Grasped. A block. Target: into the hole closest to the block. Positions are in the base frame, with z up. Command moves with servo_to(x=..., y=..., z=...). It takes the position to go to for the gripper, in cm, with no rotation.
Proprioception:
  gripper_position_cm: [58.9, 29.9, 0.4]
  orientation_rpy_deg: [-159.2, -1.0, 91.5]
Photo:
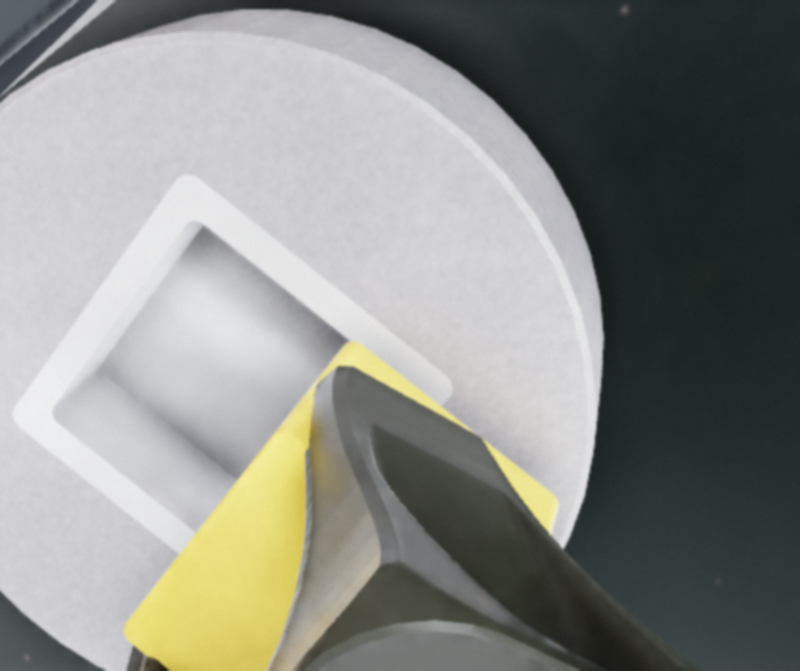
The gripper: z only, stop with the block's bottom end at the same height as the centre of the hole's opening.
servo_to(x=58.9, y=29.9, z=0.2)
